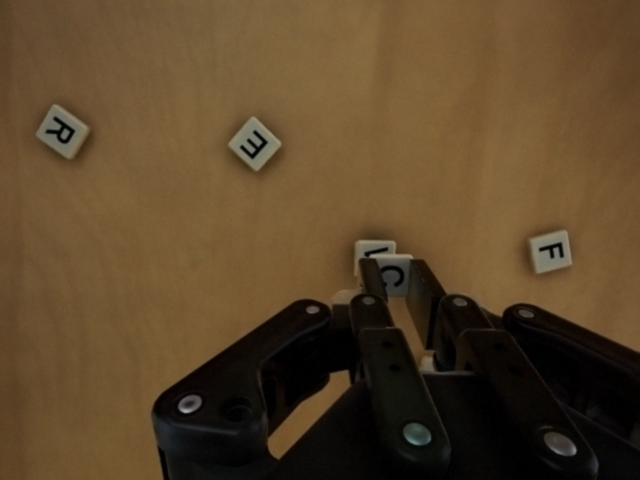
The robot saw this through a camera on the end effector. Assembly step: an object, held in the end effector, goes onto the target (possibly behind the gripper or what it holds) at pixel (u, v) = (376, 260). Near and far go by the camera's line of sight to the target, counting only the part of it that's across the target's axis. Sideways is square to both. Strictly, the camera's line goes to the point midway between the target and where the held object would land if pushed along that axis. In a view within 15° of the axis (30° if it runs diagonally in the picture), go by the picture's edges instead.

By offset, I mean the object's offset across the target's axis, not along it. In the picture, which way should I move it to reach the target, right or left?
left

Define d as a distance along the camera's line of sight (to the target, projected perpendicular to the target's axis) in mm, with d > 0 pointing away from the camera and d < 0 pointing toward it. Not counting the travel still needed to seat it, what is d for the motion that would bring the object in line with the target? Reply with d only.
-2

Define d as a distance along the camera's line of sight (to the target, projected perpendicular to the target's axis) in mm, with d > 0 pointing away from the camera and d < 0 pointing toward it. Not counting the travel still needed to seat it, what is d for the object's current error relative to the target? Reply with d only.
2

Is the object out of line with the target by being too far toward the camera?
No
